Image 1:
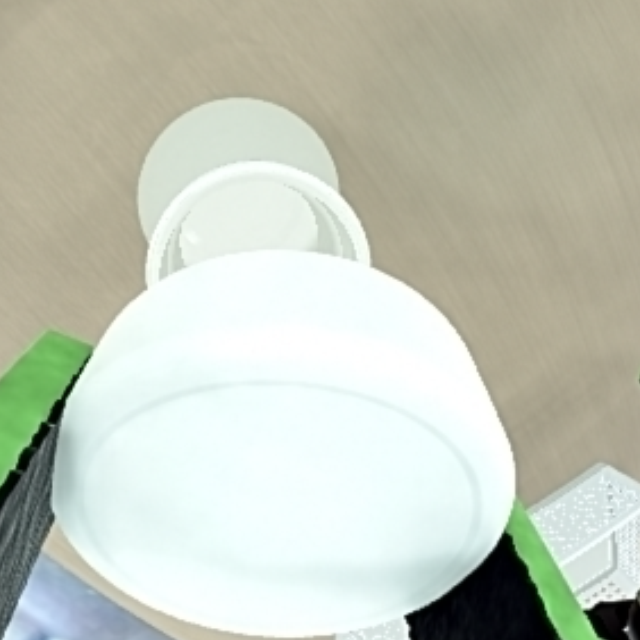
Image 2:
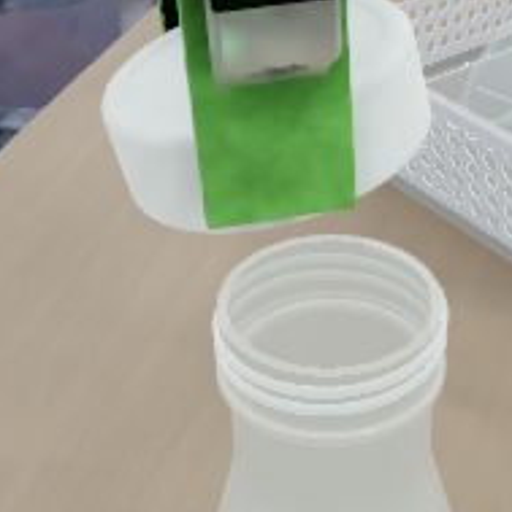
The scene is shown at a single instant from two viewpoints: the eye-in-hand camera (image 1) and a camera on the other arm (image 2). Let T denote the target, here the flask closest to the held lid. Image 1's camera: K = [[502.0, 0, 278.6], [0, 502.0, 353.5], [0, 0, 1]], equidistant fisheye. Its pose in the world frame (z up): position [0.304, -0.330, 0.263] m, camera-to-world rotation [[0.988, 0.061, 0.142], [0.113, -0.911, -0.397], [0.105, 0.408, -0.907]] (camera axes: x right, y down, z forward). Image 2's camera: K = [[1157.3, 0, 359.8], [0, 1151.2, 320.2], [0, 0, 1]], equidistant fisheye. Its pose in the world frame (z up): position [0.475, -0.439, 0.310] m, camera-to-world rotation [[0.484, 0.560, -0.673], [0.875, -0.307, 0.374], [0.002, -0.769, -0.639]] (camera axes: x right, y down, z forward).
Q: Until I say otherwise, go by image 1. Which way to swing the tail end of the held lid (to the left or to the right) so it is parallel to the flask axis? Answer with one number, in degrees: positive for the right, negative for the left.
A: 10
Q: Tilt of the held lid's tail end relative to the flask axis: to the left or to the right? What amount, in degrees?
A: 10° left
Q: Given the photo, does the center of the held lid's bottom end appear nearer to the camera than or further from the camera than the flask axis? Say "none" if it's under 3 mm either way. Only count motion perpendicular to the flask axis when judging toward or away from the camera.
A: further
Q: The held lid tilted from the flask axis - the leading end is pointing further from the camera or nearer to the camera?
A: nearer
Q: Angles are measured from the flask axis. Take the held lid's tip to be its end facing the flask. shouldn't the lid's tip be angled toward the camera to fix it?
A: no
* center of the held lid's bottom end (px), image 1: (282, 433)
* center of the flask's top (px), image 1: (259, 281)
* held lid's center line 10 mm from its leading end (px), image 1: (279, 488)
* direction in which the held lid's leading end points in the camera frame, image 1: [0.04, -0.55, 0.83]
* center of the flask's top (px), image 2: (330, 299)
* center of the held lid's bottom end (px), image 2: (279, 145)
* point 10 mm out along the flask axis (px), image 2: (329, 259)
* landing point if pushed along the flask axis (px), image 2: (287, 318)
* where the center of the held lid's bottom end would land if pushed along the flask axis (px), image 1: (261, 329)
